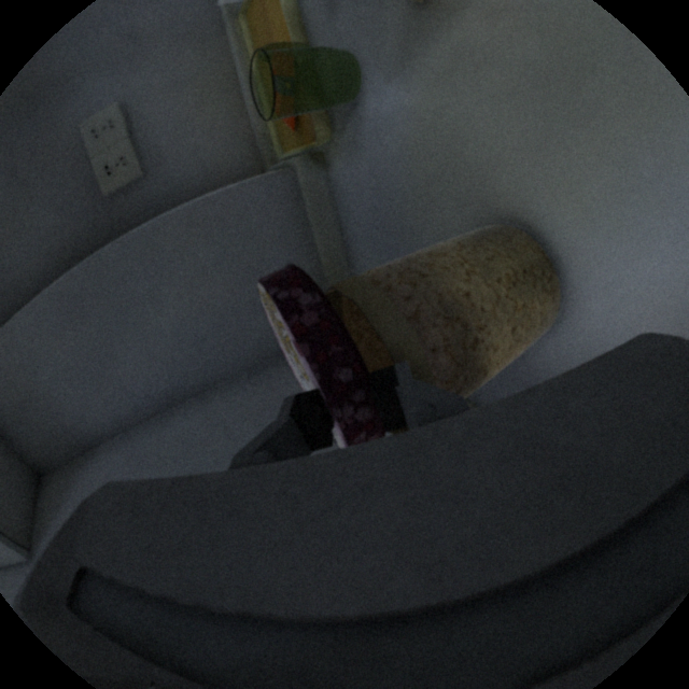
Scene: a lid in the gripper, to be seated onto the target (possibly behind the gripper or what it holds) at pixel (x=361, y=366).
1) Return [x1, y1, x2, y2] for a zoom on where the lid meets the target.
[160, 110, 560, 510]
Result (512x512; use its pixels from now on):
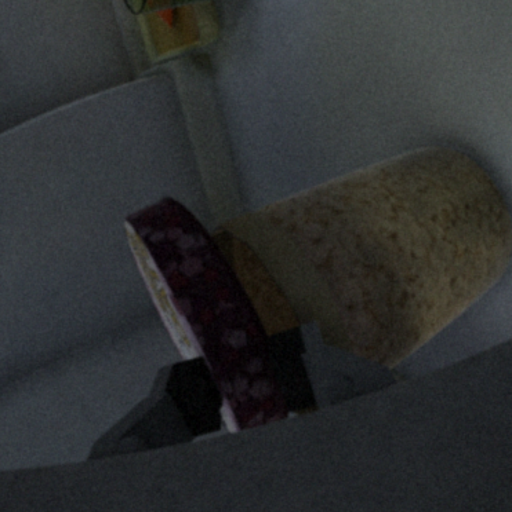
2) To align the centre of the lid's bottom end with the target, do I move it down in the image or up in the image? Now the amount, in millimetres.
Down, 12.9 mm
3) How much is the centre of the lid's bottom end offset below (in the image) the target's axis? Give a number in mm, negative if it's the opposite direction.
-12.9
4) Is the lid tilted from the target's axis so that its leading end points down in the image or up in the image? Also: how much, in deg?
Up, 1 degree
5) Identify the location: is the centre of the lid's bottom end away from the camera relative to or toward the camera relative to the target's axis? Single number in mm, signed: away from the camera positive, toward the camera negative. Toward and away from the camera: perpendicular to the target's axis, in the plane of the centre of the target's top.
-6.2
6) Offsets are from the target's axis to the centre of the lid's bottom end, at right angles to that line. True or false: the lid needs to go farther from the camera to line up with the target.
True
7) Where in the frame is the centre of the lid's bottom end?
(217, 314)
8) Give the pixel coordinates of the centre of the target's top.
(257, 328)
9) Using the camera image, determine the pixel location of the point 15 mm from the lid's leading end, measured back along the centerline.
(185, 331)
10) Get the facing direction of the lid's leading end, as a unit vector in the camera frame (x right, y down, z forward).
[0.86, -0.45, 0.26]
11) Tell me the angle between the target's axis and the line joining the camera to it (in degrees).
74 degrees
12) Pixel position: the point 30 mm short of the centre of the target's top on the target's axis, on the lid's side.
(196, 360)
